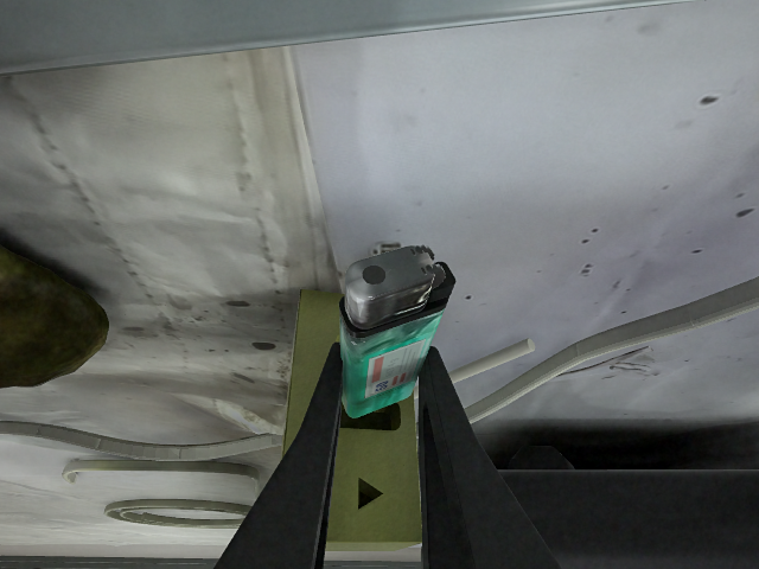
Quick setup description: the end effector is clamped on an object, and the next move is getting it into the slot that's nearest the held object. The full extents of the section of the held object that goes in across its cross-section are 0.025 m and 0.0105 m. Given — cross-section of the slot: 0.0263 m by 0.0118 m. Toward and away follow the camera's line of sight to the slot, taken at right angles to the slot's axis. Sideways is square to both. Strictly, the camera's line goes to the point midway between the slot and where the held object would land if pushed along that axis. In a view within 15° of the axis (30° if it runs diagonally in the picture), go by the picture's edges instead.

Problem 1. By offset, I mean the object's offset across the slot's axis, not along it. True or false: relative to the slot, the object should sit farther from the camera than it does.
False

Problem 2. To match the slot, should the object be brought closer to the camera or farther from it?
Closer

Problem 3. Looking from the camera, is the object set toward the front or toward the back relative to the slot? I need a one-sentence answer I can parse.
It is set toward the back.

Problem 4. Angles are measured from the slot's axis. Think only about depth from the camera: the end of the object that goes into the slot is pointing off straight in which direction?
Away from the camera

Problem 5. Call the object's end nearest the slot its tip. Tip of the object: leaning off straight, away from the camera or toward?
Away

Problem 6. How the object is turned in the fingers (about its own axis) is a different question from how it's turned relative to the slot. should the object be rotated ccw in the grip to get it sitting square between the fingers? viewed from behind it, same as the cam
no

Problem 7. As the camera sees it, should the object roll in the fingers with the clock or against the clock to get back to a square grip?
with the clock

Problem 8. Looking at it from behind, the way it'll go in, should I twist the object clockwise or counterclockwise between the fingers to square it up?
clockwise

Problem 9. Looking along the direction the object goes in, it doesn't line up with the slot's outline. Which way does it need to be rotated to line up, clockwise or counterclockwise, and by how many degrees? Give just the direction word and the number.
clockwise 22.2

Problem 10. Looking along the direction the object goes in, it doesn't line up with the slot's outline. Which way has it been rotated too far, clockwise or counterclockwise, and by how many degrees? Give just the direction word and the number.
counterclockwise 22.2

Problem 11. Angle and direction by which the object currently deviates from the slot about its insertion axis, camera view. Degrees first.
22.2° counterclockwise

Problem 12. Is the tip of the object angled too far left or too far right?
Too far right

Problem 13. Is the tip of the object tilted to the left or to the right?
The tip is tilted to the right.
